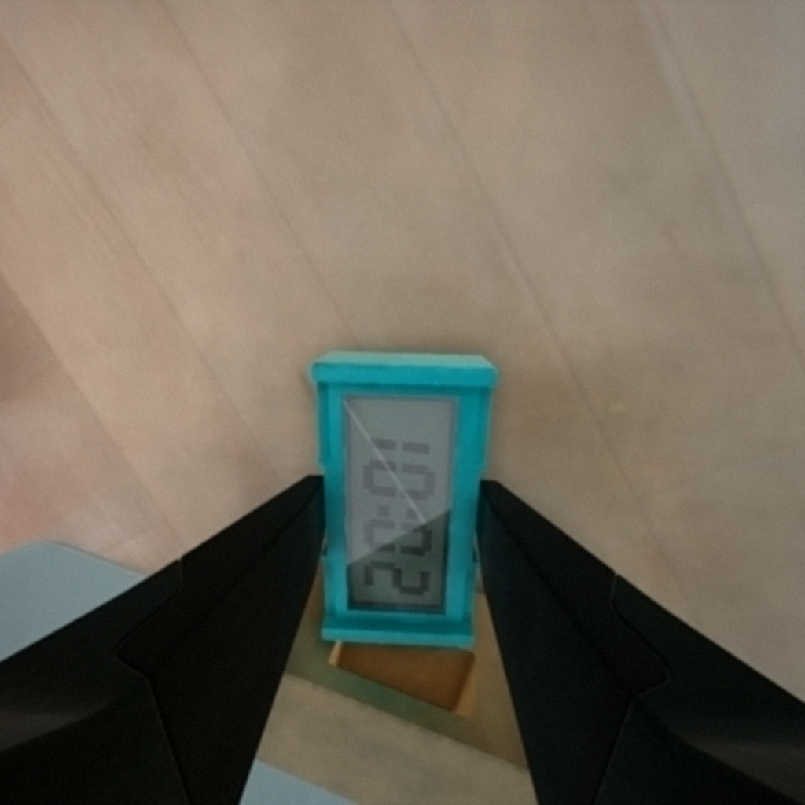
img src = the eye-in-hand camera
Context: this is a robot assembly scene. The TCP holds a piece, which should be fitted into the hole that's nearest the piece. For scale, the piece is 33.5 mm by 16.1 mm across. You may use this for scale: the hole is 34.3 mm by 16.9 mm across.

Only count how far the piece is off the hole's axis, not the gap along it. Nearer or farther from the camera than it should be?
farther

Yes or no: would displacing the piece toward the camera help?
Yes

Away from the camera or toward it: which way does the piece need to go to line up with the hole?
toward

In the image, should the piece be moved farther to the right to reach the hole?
Yes

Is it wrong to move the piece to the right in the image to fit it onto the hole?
No

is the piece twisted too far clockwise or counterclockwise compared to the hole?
counterclockwise

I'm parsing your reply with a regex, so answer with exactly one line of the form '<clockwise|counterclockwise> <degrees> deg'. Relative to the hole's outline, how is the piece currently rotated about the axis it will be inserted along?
counterclockwise 9 deg

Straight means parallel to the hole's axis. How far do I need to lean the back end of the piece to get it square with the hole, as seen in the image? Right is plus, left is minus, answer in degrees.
13°

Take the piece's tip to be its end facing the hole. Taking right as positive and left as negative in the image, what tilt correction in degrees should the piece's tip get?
-13°

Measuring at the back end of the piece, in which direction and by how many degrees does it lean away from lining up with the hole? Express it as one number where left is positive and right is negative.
+13°
